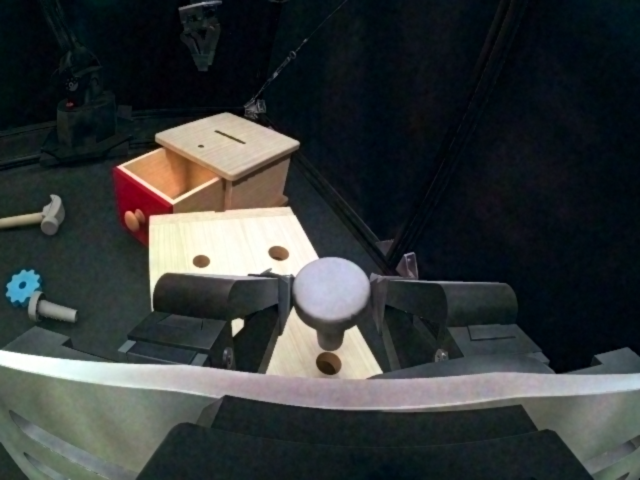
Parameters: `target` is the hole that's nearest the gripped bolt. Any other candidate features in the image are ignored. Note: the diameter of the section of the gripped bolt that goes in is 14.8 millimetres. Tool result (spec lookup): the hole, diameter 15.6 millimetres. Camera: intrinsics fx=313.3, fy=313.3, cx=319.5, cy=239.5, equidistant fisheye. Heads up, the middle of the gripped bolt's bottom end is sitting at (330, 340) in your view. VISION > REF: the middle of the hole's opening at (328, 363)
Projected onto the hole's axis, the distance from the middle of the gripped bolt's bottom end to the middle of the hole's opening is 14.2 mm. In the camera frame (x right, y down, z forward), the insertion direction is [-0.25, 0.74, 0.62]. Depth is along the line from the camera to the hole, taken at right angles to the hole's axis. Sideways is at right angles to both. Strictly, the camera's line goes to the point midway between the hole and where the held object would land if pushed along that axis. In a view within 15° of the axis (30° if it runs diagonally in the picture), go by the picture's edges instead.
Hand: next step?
Tilt the gripped bolt's upper end 10° to the right and 14° away from the viewer, pivoting on its leading end. Shift the gripped bolt 0.60 cm to the right and 0.54 cm toward the viewer. Then guide it straight in.

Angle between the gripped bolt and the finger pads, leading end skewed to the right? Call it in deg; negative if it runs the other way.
2
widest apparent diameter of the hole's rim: 26 px
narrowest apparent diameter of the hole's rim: 22 px
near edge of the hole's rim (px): (323, 373)
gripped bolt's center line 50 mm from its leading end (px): (331, 292)
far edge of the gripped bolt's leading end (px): (335, 329)
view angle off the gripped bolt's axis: 24°
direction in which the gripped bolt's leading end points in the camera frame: [0.02, 0.68, 0.74]
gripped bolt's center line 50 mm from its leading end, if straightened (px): (360, 283)
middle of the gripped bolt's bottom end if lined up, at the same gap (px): (335, 351)
